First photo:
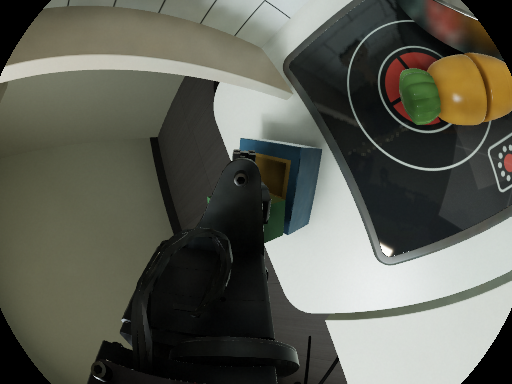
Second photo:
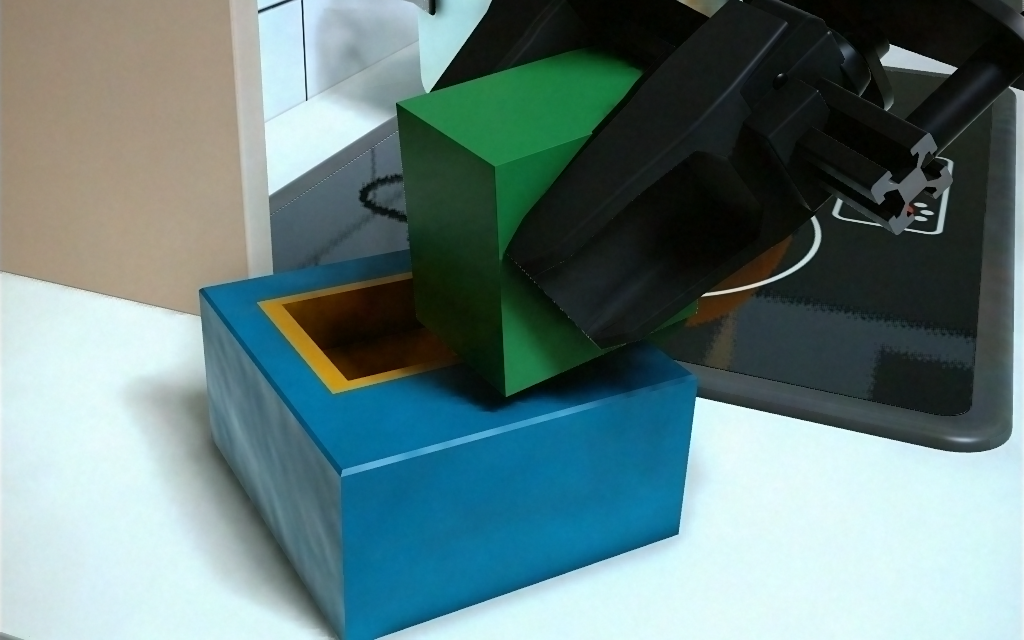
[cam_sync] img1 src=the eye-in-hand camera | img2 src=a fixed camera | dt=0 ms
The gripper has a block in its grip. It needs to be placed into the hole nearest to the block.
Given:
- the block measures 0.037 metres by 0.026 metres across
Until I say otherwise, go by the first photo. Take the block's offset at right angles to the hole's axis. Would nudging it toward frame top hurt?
No
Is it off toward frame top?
No
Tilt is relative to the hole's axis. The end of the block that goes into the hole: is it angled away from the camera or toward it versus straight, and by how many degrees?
Toward the camera, 8°
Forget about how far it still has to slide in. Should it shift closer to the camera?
No
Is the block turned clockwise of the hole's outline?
No.
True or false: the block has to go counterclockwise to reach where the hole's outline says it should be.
False.
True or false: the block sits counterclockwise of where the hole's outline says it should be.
True.
